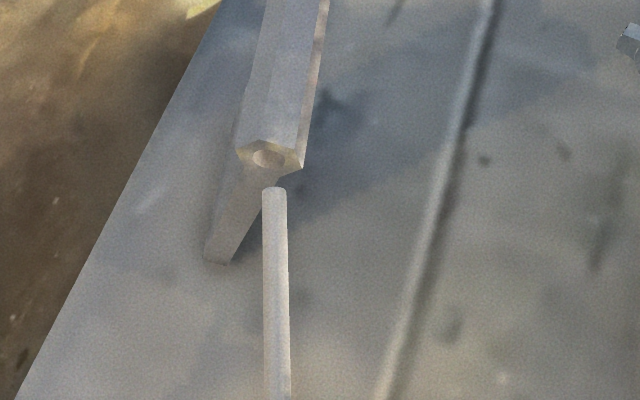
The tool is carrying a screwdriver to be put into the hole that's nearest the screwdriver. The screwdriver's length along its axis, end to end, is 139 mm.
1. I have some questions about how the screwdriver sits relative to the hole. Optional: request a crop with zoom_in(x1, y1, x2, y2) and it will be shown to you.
zoom_in(140, 120, 390, 370)
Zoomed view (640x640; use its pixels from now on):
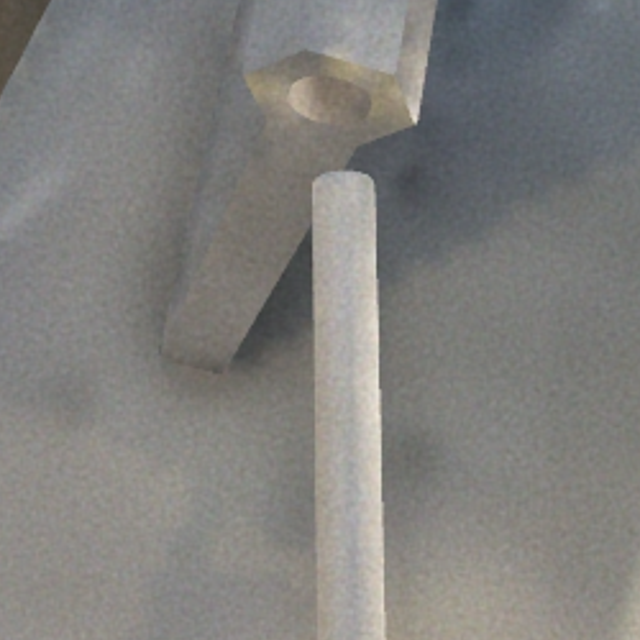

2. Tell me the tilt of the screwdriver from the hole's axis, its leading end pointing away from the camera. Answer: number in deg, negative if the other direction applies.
-7.6

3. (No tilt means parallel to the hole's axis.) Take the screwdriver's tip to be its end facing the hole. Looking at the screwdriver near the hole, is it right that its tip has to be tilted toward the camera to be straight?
No

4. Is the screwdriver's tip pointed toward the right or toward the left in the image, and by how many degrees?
Toward the left, 10.9°

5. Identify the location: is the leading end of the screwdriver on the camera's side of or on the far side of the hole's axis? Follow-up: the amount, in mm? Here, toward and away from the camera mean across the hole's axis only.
camera's side, 2.5 mm

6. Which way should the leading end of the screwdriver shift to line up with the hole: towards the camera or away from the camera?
away

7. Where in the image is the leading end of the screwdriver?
[343, 179]

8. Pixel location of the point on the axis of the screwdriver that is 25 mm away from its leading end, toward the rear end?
[351, 533]

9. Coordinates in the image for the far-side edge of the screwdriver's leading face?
[340, 190]

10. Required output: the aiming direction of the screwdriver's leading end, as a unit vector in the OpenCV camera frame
[-0.04, -0.94, 0.34]

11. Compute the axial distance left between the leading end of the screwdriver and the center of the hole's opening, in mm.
7.7 mm

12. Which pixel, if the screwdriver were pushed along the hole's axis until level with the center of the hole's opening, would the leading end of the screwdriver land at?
[360, 87]

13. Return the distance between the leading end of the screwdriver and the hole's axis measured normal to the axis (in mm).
3.2 mm
